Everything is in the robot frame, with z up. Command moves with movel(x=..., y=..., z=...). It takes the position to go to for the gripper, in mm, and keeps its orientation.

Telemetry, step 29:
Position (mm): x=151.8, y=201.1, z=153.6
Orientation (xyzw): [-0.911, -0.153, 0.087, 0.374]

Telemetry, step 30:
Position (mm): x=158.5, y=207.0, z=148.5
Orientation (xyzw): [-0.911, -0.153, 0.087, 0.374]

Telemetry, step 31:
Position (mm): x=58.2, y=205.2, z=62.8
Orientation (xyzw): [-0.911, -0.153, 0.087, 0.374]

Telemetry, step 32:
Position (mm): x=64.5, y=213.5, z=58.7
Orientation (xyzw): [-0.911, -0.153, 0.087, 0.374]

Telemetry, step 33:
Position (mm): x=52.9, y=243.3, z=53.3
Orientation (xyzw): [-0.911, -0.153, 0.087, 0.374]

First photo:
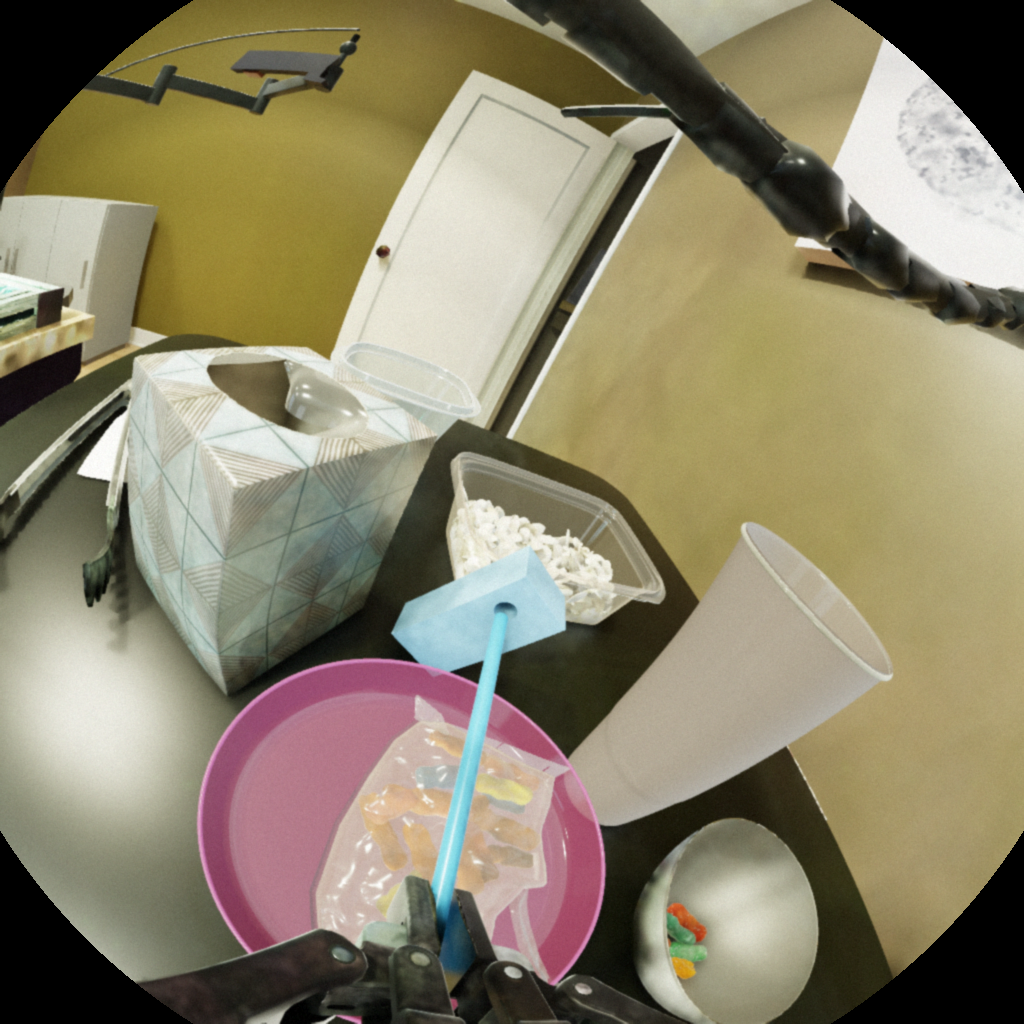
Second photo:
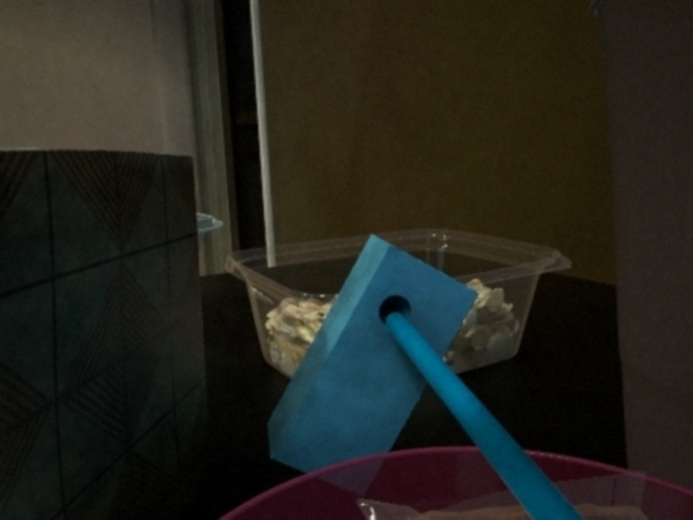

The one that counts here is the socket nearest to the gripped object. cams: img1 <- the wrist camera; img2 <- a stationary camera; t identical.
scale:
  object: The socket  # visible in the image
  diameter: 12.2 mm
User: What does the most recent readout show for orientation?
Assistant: [-0.911, -0.153, 0.087, 0.374]
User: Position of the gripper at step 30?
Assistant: x=158.5, y=207.0, z=148.5
